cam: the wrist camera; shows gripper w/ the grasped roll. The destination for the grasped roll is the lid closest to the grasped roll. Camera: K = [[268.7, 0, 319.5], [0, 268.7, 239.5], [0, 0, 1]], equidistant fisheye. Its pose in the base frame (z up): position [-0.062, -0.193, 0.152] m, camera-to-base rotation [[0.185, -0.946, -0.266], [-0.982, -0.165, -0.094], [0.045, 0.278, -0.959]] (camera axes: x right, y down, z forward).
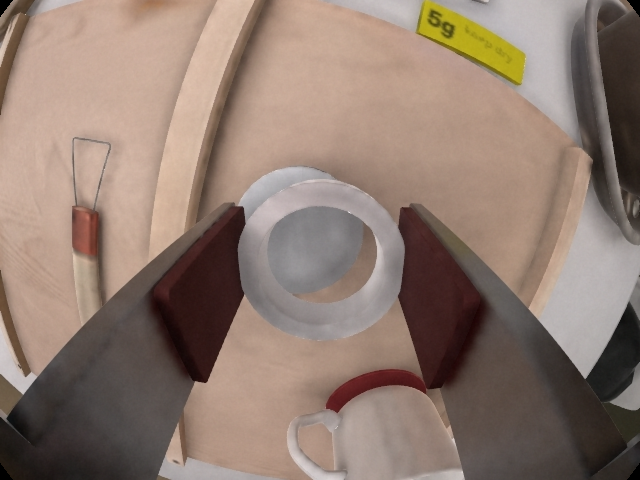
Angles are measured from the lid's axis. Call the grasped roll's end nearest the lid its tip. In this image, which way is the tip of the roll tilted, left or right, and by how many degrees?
Right, 4 degrees
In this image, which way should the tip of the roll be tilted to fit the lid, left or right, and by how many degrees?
Left, 4 degrees
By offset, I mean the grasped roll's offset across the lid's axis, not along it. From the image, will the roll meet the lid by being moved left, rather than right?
Yes
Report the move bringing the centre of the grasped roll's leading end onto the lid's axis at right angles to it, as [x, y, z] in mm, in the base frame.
[-0.1, 8.1, 0.0]
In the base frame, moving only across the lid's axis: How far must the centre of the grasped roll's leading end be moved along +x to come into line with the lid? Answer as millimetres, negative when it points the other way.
0
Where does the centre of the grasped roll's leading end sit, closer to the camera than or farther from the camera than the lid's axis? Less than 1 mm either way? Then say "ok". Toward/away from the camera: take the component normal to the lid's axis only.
Farther
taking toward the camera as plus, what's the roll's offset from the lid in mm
-1 mm
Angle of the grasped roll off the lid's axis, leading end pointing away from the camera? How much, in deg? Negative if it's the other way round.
0
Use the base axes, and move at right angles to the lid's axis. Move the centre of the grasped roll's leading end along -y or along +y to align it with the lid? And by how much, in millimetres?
+y, 8 mm
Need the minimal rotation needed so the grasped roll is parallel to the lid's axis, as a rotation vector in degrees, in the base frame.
[4, 1, 0]
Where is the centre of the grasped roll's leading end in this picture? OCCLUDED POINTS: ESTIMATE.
[321, 254]
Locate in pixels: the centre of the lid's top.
[297, 235]
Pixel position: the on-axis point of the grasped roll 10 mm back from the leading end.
[321, 266]
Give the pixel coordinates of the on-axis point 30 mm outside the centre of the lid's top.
[293, 265]
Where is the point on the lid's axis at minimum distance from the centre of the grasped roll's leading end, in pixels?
[295, 250]
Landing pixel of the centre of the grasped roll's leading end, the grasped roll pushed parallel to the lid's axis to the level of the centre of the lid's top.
[319, 238]
